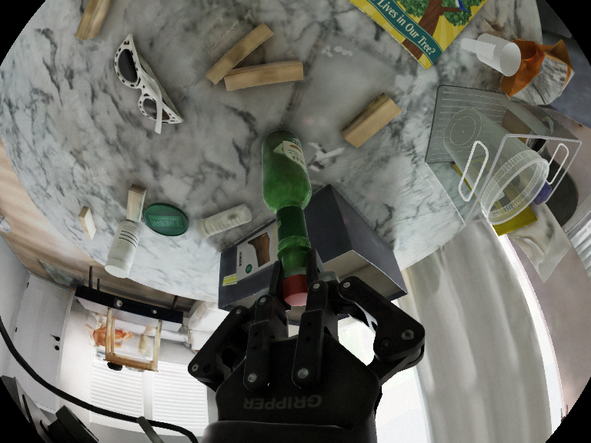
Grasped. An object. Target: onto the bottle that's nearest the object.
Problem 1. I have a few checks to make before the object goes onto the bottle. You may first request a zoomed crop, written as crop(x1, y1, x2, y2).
crop(250, 230, 350, 330)
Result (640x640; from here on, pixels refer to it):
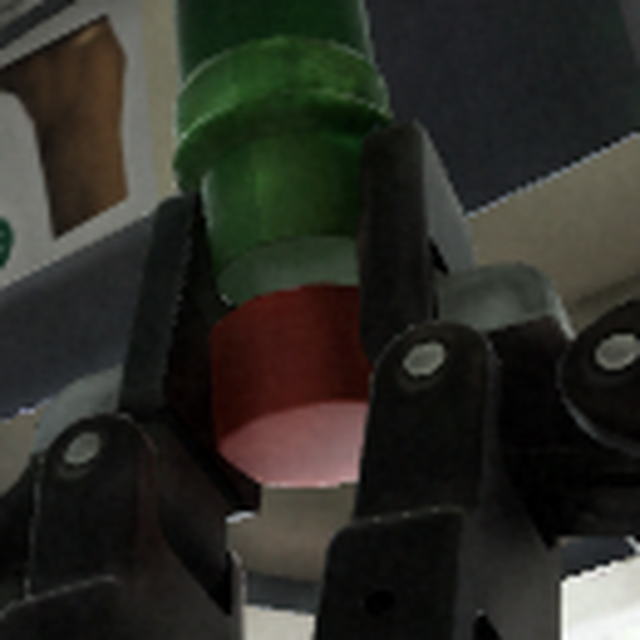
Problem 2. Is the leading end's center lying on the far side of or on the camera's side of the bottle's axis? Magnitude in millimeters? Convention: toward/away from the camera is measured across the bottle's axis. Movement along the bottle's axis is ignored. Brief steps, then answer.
Leading end at (312, 333), bottle at (302, 276)
Gap along the axis ≈ 7.0 mm
Pushed straight on, it lands at (305, 279)
Its miss has a component of 2.7 px away from the camera
Scale that way ≈ 3.71 px/mm
Offset = 2.7 / 3.71 = 0.7 mm
Answer: Far side, 0.7 mm
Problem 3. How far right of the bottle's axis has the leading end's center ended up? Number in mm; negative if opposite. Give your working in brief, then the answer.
Leading end at (312, 333), bottle at (302, 276)
Gap along the axis ≈ 7.0 mm
Pushed straight on, it lands at (305, 279)
Its miss has a component of 3.0 px right
Scale that way ≈ 8.63 px/mm
Offset = 3.0 / 8.63 = 0.3 mm
Answer: 0.3
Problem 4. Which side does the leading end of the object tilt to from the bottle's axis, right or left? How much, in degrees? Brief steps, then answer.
Leading end at (312, 333)
10 mm back along its center line: (321, 411)
If it were straight, that would be at (323, 414)
The difference has a component of 1.5 px left
At about 9.06 px/mm, that's 1.5 / 9.06 = 0.2 mm
Its back end leans asin(0.2 / 10) = 1° that way, so its leading end points right
Answer: Right, 1°
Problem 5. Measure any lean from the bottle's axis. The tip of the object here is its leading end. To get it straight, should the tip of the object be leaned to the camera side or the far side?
Lean it 5° to the camera side.
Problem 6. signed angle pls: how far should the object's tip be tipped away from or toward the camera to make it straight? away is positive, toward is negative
-5°
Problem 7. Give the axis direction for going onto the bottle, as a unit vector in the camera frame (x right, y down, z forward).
[-0.11, -0.77, 0.62]
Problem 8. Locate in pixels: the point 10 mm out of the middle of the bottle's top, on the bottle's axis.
(312, 355)
